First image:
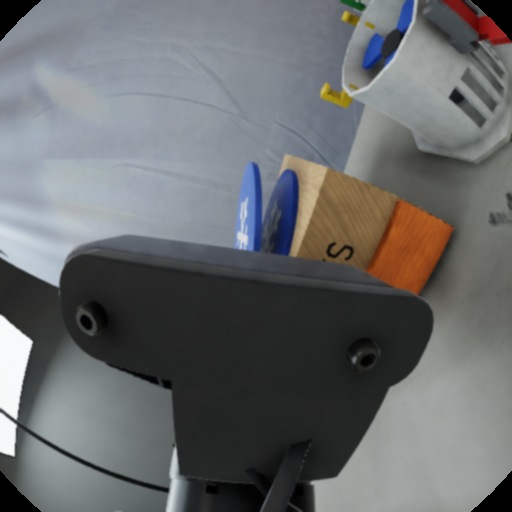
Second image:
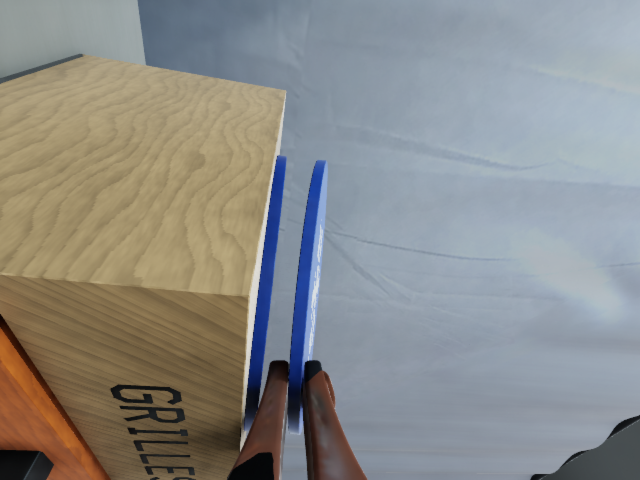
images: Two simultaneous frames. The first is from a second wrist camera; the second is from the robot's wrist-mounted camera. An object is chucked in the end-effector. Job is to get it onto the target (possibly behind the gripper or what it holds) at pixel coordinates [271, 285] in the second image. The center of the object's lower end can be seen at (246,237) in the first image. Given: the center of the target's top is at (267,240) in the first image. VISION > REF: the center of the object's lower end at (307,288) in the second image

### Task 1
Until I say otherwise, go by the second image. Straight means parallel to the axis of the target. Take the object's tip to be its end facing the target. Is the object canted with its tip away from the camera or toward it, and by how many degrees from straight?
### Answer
Tip away from the camera, 10°
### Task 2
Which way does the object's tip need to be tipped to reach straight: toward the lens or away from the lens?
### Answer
Toward the lens, by 10°.
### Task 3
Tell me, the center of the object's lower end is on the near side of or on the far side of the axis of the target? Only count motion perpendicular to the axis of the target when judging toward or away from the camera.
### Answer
near side
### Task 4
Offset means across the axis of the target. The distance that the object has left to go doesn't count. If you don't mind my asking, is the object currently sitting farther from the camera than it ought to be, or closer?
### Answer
closer
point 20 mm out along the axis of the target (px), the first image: (248,236)
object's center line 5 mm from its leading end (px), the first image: (241,237)
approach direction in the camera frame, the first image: [0.97, 0.22, 0.13]
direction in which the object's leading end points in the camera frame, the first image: [0.98, 0.05, 0.18]
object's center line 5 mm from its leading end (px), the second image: (316,289)
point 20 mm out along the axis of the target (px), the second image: (305,288)
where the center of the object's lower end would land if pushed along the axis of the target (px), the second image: (271,284)
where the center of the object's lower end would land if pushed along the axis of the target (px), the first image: (267,242)
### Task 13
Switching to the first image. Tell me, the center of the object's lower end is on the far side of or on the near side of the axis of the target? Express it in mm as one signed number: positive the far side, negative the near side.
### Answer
-0.5
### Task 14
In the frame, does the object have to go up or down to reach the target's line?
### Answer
It has to go up in the frame.
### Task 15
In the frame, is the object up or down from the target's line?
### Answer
It's down from the line in the frame.
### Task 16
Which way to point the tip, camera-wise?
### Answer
Toward the camera.
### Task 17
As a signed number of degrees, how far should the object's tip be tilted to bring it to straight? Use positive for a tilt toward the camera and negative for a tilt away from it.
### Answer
+4°
